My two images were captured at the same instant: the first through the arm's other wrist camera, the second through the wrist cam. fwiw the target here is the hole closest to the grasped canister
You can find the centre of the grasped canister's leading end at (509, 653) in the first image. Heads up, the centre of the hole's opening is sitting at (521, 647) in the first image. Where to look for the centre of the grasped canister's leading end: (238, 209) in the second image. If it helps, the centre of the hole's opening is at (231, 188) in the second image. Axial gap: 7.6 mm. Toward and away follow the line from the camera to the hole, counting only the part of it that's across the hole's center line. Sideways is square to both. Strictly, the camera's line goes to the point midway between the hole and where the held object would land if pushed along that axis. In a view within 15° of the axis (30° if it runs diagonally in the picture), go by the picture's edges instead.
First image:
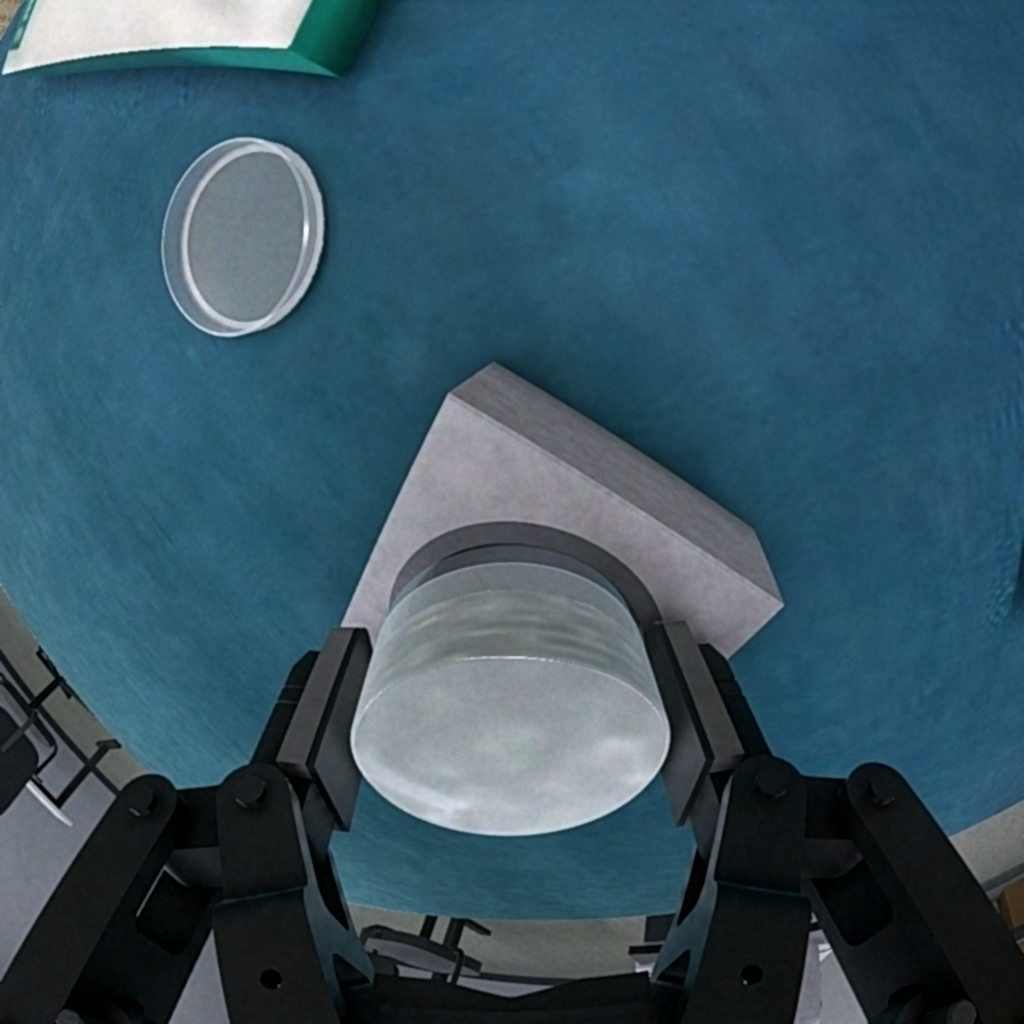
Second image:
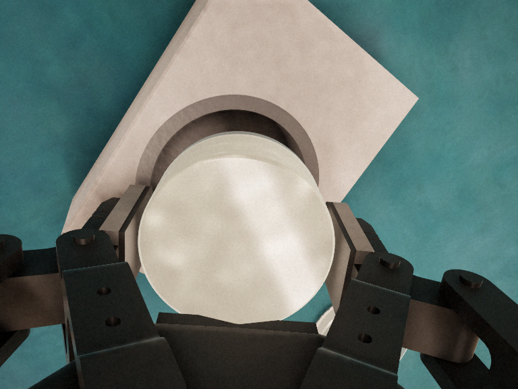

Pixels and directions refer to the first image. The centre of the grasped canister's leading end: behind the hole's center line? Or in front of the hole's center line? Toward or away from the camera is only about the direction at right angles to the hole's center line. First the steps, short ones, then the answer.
The first image: leading end at (509, 653), hole at (521, 647)
The second image: leading end at (238, 209), hole at (231, 188)
Let g be the gap along the axis, d the offset away from the first image's camera, and s the offset to the right in the first image
s ≈ -2.3 mm
In the first image it looks 2.1 mm out along the axis: 0.69 g + 0.73 d + 0.01 s = 2.1
In the second image it looks 7.4 mm out along the axis: 0.41 g - 0.65 d - 0.64 s = 7.4
Solving: g = 7.6 mm, d = -4.3 mm
Answer: In front

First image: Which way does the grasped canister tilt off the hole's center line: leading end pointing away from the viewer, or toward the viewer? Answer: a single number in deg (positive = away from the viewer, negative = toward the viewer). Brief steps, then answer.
If it were straight, the grasped canister would be seen about 45° from end-on
It's seen about 43° from end-on
Its back end leans 45 - 43 = 2° toward the viewer, so its leading end points away from the viewer
Answer: 2

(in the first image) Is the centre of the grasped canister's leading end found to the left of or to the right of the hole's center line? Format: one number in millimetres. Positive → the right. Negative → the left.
-2.3

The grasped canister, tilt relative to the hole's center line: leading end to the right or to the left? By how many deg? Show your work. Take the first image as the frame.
Leading end at (509, 653)
30 mm back along its center line: (510, 765)
If it were straight, that would be at (472, 762)
The difference has a component of 37.1 px to the right
At about 5.63 px/mm, that's 37.1 / 5.63 = 6.6 mm
Its back end leans asin(6.6 / 30) = 13° that way, so its leading end points to the left
Answer: Left, 13°
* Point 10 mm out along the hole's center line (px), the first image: (512, 677)
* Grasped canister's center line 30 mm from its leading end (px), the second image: (237, 249)
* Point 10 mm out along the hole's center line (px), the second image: (237, 199)
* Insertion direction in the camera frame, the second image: [-0.25, -0.37, 0.89]
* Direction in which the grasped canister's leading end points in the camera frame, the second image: [-0.03, -0.36, 0.93]
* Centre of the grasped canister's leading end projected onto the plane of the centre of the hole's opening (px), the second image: (234, 200)
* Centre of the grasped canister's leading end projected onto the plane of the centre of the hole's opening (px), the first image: (516, 632)

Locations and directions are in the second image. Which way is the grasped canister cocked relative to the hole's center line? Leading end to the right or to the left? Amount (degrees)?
Right, 11°

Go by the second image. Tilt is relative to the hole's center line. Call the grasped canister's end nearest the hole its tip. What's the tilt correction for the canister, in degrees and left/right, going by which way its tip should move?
11° left

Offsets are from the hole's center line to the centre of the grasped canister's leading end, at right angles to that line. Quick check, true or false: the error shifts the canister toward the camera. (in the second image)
False

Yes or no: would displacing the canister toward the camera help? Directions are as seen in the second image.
Yes
